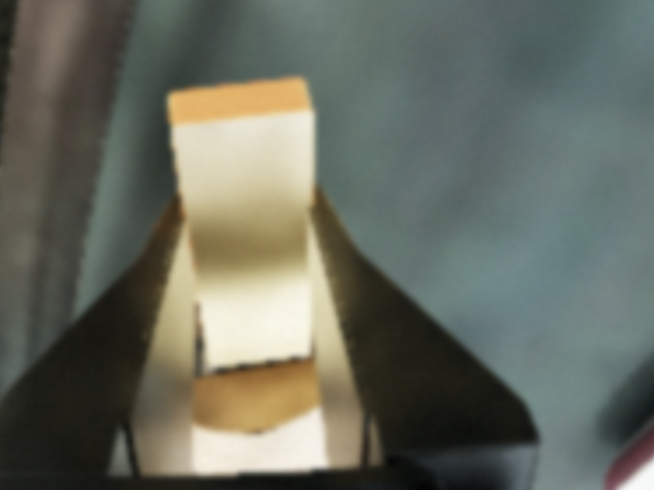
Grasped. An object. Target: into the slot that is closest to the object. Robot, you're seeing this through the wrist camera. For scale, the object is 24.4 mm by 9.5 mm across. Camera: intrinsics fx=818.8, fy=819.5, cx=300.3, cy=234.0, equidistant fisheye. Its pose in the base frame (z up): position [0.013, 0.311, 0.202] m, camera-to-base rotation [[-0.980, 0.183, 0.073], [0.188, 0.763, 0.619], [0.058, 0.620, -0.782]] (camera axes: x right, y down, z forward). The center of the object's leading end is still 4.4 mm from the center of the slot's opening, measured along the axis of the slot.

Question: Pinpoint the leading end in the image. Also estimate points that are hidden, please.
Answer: [258, 345]
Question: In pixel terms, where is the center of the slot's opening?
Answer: [254, 347]
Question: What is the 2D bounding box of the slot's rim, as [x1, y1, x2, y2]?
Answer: [201, 322, 308, 374]
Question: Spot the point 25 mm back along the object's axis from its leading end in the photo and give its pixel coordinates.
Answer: [253, 281]
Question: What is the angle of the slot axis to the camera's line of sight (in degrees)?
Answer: 45
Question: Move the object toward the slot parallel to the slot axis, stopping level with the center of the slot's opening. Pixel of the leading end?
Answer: [262, 357]
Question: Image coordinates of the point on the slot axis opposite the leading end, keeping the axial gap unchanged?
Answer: [250, 335]
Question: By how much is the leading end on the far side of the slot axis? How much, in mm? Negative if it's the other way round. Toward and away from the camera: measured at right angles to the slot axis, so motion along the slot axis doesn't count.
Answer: -4.1
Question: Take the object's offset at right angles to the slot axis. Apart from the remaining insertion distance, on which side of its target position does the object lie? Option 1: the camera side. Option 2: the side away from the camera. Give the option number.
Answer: 1
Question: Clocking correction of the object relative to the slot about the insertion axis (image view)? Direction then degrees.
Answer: CW 5 deg
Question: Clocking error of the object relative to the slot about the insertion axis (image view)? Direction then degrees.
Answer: CCW 5 deg
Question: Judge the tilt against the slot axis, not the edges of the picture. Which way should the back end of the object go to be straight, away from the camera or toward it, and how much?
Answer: Away from the camera, 12 degrees.
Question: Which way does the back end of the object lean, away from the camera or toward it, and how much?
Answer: Toward the camera, 12 degrees.
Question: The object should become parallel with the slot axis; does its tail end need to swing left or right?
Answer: Left
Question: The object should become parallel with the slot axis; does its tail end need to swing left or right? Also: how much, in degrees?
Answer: 8° left
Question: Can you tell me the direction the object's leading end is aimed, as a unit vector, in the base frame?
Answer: [0.17, 0.97, -0.17]
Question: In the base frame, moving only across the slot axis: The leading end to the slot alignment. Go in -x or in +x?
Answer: +x
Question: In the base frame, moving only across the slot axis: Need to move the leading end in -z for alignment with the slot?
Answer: Yes
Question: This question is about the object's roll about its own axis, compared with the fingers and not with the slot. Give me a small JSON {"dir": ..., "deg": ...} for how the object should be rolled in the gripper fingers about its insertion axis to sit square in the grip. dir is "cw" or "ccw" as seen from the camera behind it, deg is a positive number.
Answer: {"dir": "cw", "deg": 6}
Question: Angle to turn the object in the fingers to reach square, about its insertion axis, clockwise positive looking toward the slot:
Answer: +6°
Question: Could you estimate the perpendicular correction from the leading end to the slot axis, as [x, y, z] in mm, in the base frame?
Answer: [2.0, 0.0, -3.8]
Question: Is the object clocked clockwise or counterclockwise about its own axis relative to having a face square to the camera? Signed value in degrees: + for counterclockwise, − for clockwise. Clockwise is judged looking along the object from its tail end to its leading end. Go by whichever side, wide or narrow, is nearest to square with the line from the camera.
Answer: 3
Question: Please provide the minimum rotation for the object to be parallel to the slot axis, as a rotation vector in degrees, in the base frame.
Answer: [10, 0, 10]
